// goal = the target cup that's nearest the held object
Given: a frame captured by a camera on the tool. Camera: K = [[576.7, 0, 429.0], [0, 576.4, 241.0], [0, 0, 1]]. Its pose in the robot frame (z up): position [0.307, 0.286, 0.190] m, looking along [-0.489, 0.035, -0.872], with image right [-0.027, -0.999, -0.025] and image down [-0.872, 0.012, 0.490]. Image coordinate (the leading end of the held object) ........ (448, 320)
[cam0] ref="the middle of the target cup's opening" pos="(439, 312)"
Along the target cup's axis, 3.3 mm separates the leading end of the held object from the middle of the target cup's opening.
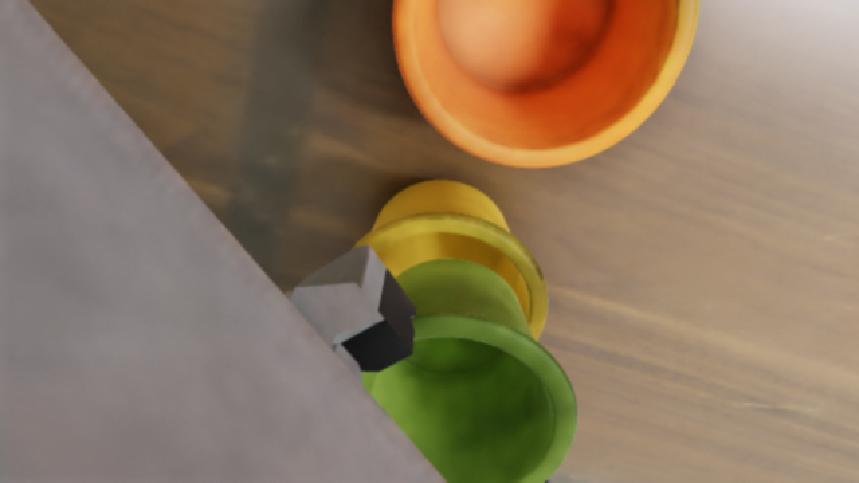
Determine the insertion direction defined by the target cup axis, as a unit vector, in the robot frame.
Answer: [0.00, 0.00, -1.00]
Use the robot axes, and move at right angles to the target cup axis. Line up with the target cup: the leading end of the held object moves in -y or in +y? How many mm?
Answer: 2.3 mm +y
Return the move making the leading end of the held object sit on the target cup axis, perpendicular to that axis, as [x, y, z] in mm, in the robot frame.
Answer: [-0.1, 2.3, 0.0]
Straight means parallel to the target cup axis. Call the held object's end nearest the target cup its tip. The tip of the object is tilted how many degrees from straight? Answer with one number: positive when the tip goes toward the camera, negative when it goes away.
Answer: -4°
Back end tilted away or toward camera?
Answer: toward
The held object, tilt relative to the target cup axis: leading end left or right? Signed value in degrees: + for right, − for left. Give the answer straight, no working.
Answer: 1
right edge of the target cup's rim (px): (531, 313)
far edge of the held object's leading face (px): (448, 378)
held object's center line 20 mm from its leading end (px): (448, 370)
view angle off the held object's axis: 33 degrees
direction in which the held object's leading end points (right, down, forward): [0.04, -0.43, 0.90]
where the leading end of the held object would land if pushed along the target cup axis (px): (448, 312)
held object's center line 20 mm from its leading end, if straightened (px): (449, 375)
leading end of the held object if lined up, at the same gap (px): (439, 320)
